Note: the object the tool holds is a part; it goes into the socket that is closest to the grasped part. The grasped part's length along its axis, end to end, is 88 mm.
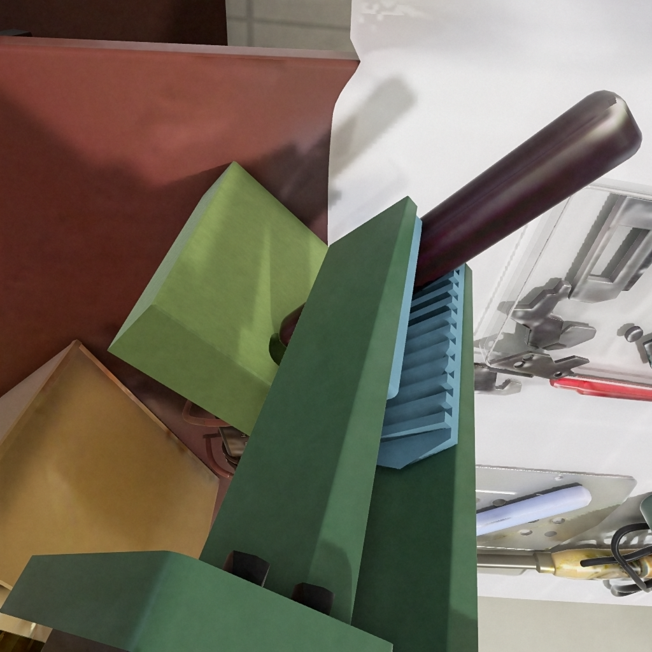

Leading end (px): (291, 343)
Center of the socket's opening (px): (289, 356)
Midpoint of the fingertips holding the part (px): (399, 260)
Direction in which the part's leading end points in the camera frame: [-0.73, 0.49, 0.48]
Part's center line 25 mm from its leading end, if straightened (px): (359, 291)
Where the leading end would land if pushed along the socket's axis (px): (289, 344)
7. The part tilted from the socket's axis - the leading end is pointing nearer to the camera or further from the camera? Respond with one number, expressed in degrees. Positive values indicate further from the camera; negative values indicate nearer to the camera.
+1
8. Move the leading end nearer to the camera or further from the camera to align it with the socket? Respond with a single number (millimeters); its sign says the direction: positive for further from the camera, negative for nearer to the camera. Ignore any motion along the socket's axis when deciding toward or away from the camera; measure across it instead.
-3.6
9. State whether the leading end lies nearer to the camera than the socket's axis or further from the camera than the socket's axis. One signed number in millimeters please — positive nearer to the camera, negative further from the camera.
-3.6
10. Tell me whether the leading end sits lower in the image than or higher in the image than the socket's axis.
Higher
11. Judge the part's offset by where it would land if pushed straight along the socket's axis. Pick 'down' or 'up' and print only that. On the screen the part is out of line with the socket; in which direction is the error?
up
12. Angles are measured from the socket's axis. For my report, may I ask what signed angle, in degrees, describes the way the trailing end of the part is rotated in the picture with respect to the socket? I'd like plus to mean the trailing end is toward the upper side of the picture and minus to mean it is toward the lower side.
-2°
